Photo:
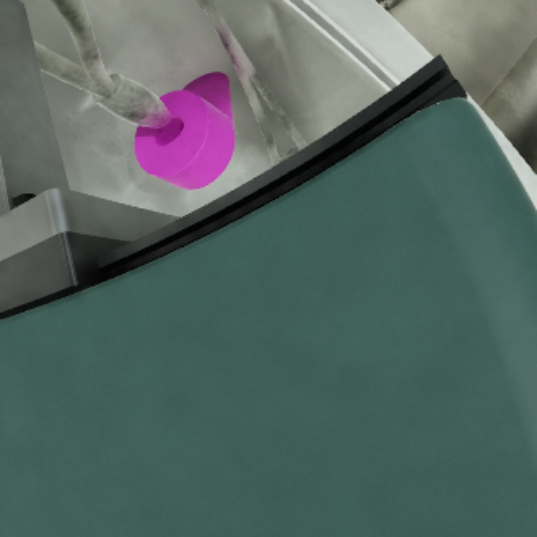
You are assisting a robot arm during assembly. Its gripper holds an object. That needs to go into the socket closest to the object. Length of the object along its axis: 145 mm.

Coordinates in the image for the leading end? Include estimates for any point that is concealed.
x=164, y=120

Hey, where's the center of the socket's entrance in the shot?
x=169, y=131

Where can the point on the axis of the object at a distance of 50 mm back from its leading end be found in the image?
x=74, y=70

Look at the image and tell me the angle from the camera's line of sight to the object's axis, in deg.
38°

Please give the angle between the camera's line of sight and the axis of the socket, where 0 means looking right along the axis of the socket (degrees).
43°

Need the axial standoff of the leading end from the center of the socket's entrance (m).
0.0098 m

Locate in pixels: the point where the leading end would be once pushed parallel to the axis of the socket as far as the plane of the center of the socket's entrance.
x=179, y=129

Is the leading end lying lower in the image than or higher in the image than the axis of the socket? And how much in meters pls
higher, 0.0027 m

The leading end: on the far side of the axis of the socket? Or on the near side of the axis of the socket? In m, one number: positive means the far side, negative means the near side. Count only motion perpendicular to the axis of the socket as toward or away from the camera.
-0.0040

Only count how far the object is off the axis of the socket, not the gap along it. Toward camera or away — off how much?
4.0 mm toward the camera.

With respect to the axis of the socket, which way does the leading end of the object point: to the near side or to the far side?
far side

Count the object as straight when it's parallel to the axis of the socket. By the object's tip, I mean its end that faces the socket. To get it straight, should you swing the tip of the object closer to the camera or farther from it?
closer
